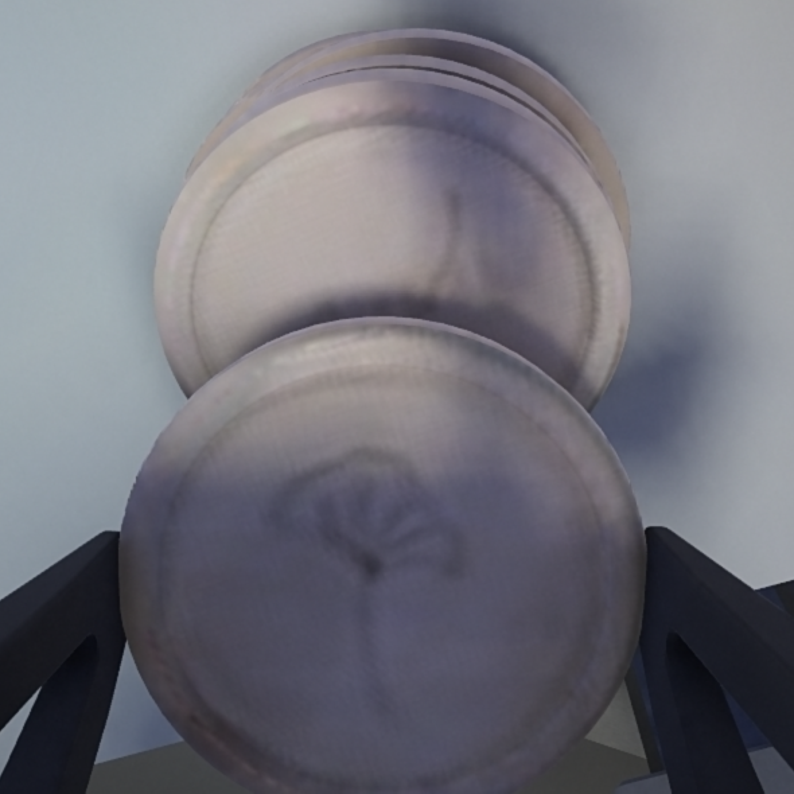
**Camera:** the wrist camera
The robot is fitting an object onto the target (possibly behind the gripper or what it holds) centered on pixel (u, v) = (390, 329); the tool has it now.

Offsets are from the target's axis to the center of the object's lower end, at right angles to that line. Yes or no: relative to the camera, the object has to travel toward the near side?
Yes

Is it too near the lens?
No

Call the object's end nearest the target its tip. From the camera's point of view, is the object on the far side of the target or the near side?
The far side

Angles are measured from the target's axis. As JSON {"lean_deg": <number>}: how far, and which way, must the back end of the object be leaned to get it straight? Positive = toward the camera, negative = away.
{"lean_deg": -23}

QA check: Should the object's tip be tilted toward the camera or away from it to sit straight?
The tip should be tilted 23° toward the camera.

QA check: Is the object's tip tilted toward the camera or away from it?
The tip is tilted 23° away from the camera.
